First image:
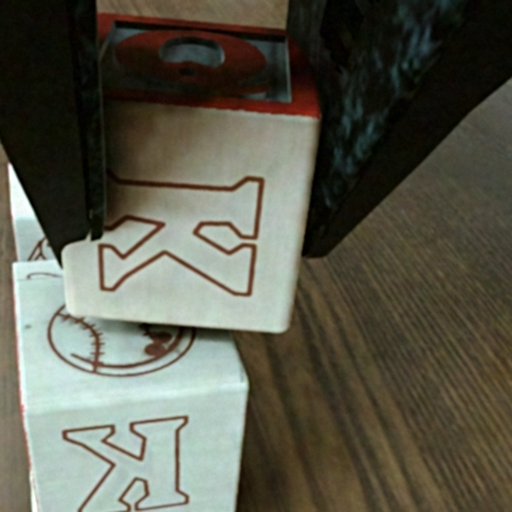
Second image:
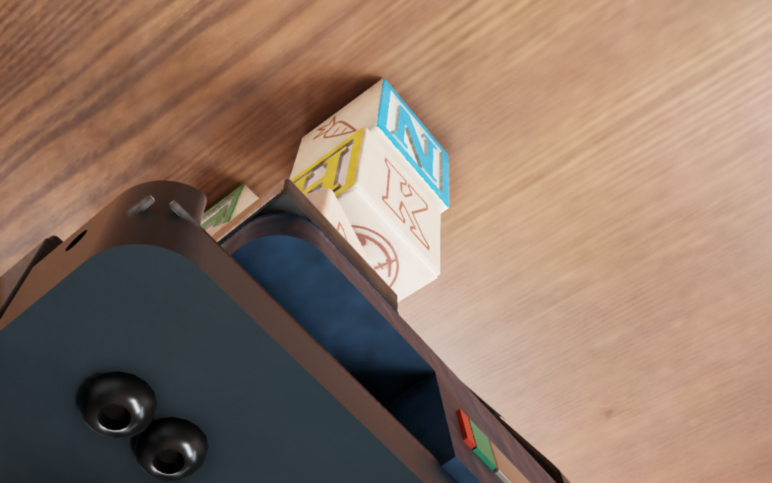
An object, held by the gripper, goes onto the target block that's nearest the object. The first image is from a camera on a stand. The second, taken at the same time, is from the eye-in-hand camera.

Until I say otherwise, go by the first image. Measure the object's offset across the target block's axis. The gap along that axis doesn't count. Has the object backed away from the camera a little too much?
Yes
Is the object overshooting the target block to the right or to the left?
right
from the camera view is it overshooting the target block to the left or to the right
to the right
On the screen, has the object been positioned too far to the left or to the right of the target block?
It has been positioned too far to the right.
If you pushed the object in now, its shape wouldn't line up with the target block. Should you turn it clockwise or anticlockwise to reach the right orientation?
Turn it anticlockwise.
